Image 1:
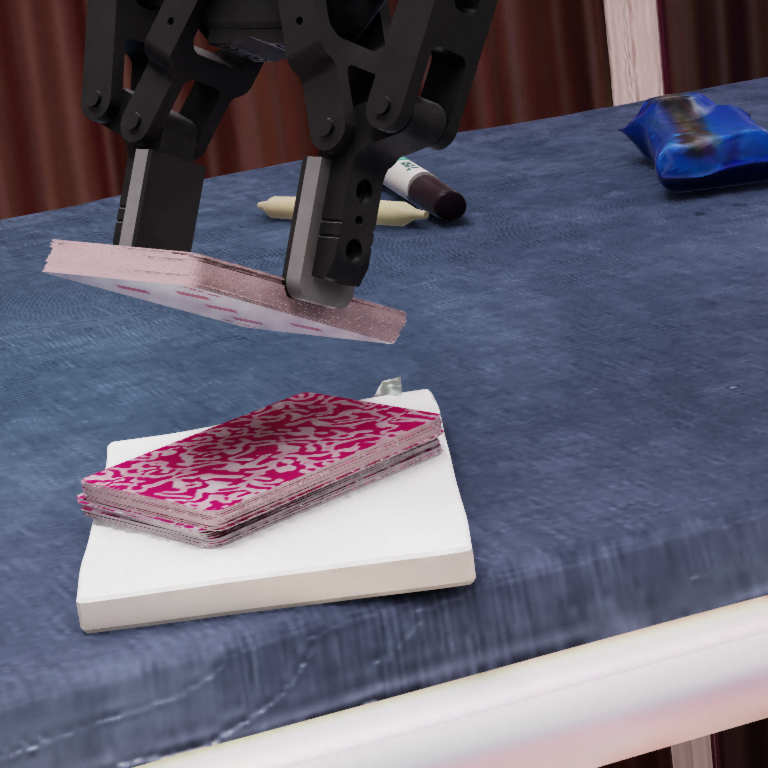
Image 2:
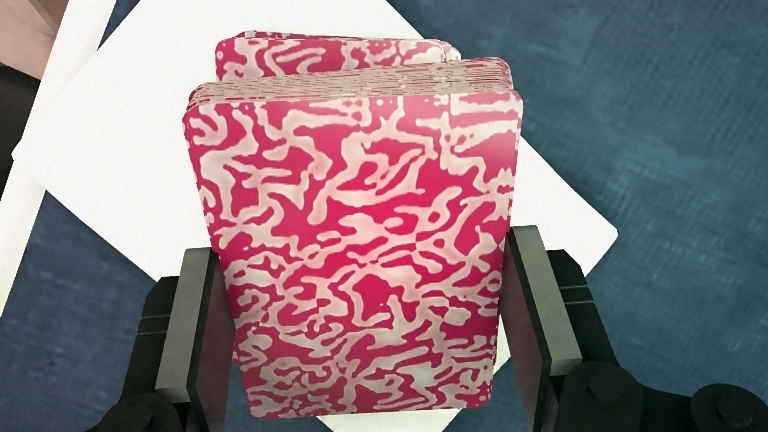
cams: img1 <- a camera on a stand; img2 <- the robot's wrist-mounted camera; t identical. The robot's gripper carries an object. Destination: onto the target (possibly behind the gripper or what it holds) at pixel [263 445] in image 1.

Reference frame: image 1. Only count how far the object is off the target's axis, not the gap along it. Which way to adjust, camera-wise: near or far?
Near.

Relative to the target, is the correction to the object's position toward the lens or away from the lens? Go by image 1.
Toward the lens

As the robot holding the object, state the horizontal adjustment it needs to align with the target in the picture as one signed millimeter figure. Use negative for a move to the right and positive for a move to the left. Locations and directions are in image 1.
-6 mm

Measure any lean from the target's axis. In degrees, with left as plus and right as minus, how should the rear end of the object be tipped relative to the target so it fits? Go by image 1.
+18°

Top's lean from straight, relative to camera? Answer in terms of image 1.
18° away from the camera.

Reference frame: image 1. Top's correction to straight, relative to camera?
18° toward the camera.

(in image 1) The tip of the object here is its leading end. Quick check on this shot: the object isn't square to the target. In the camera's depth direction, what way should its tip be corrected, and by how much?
Away from the camera, 18°
